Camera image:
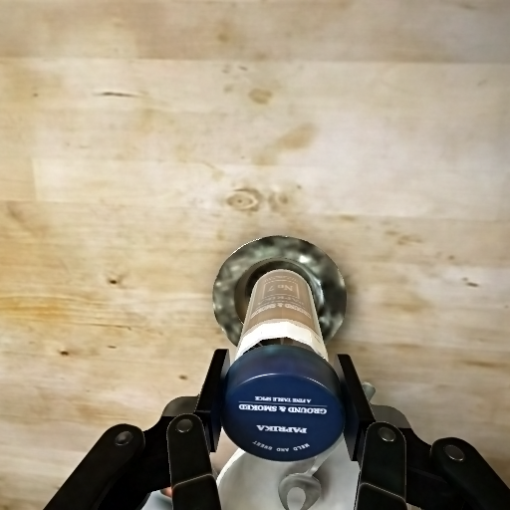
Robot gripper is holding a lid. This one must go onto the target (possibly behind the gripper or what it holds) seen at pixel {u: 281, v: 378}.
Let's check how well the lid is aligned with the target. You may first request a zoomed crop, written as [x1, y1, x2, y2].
[170, 280, 350, 460]
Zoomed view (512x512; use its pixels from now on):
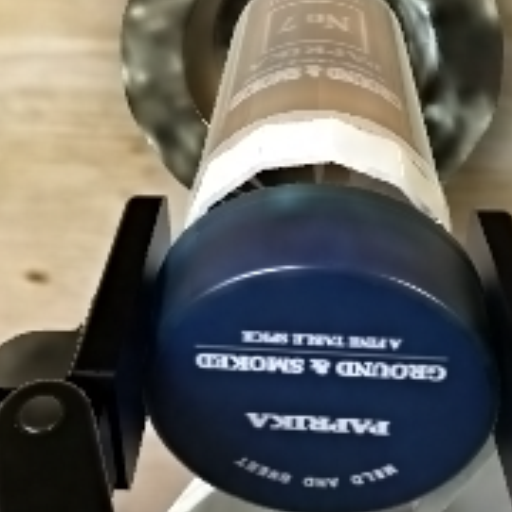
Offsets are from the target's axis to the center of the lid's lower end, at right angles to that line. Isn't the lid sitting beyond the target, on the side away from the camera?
Yes
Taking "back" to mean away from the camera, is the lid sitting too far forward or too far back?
too far back
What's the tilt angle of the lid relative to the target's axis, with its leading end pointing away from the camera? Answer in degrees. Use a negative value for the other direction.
-10
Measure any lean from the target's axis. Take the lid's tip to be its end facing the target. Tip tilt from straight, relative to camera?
10° toward the camera.
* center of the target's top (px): (316, 279)
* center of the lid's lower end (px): (317, 313)
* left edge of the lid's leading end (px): (153, 310)
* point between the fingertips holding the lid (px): (317, 233)
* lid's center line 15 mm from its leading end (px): (318, 397)
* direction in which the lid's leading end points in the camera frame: [0.07, -0.40, 0.91]
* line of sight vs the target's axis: 35°
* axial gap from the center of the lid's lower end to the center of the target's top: 6.2 mm
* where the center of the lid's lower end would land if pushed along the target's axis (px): (317, 289)
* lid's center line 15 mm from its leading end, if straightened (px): (318, 382)
